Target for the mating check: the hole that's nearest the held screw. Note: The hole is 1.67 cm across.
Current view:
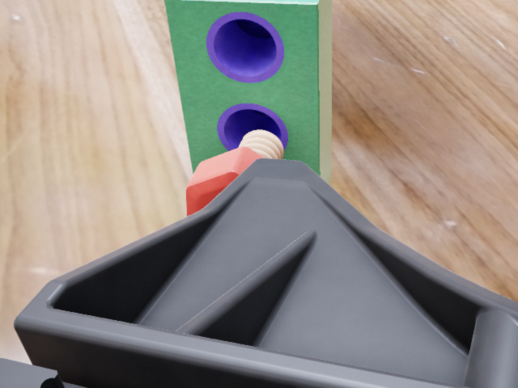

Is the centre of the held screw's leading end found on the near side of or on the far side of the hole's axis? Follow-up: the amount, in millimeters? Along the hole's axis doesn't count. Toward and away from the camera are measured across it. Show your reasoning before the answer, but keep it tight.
Leading end at (262,147), hole at (252,133)
Gap along the axis ≈ 7.2 mm
Pushed straight in, it lands at (267,132)
Its miss has a component of 6.3 px to the near side
Scale that way ≈ 2.76 px/mm
Offset = 6.3 / 2.76 = 2.3 mm
Answer: Near side, 2.3 mm
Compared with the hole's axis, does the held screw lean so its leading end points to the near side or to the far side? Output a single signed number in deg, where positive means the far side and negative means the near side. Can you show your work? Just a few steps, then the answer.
If it were straight, the held screw would be seen about 40° from end-on
It's seen about 32° from end-on
Its rear end leans 40 - 32 = 8° to the near side, so its leading end points to the far side
Answer: +8
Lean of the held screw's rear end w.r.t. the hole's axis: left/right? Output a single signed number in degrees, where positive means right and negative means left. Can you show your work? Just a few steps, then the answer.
Leading end at (262,147)
10 mm back along its center line: (254,166)
If it were straight, that would be at (255,170)
The difference has a component of 1.7 px left
At about 3.78 px/mm, that's 1.7 / 3.78 = 0.4 mm
Its rear end leans asin(0.4 / 10) = 2° that way, so its leading end points right
Answer: -2
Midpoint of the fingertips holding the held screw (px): (288,198)
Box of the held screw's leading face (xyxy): [241, 128, 284, 166]
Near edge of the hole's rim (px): (260,111)
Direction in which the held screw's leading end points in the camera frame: [0.22, -0.55, 0.81]
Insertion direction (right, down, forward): [0.21, -0.65, 0.73]
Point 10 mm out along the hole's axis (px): (244,155)
